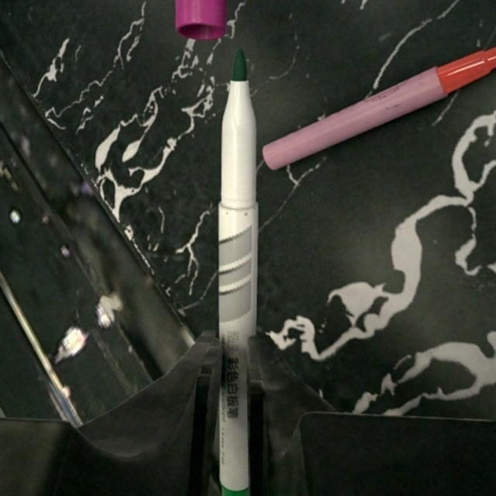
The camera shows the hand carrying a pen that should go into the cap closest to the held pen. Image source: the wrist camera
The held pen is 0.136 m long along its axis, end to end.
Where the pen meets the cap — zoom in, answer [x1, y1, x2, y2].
[150, 0, 360, 210]
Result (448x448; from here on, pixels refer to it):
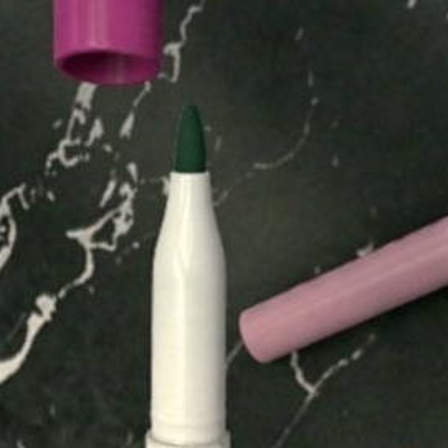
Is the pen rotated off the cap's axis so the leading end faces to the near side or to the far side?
Near side
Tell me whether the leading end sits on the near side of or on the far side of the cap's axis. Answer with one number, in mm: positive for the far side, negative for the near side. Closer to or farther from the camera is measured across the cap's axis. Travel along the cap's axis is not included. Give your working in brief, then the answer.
Leading end at [190, 103], cap at [108, 68]
Gap along the axis ≈ 2.1 mm
Pushed straight in, it lands at [191, 82]
Its miss has a component of 11.2 px to the far side
Scale that way ≈ 3.28 px/mm
Offset = 11.2 / 3.28 = 3.4 mm
Final answer: 3.4
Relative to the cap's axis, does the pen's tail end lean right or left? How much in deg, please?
Right, 1°
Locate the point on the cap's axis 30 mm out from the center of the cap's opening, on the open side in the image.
[104, 368]
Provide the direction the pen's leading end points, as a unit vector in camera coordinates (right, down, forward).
[0.01, -0.92, -0.39]
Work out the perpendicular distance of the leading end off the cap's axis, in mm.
9.2 mm
